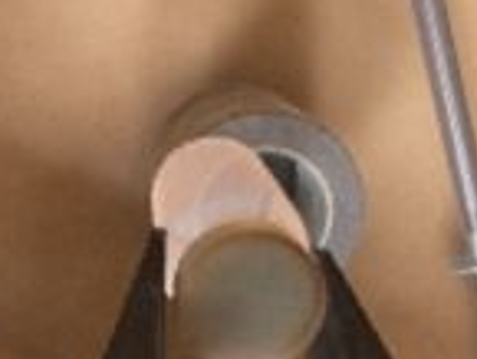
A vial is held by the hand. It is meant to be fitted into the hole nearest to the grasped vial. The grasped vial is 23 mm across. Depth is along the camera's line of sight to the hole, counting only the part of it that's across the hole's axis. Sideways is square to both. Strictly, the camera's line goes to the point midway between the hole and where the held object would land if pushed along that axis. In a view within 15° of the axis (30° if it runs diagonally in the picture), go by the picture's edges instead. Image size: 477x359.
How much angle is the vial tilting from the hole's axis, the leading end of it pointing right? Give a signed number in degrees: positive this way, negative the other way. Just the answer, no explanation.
1
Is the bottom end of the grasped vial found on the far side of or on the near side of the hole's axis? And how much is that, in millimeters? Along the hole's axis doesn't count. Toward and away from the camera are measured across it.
near side, 9.5 mm
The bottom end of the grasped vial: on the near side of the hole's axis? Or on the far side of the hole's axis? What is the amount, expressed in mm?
near side, 9.5 mm
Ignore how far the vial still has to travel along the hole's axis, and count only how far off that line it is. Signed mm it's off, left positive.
7.0 mm
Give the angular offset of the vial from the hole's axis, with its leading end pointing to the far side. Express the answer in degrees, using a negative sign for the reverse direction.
0
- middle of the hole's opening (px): [263, 216]
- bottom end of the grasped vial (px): [212, 193]
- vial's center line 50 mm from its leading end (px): [250, 301]
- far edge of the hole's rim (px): [291, 269]
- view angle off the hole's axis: 20°
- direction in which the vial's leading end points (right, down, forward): [-0.11, -0.29, 0.95]
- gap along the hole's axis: 1.3 mm
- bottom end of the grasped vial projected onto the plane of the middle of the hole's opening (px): [211, 192]
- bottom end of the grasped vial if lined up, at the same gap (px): [264, 218]
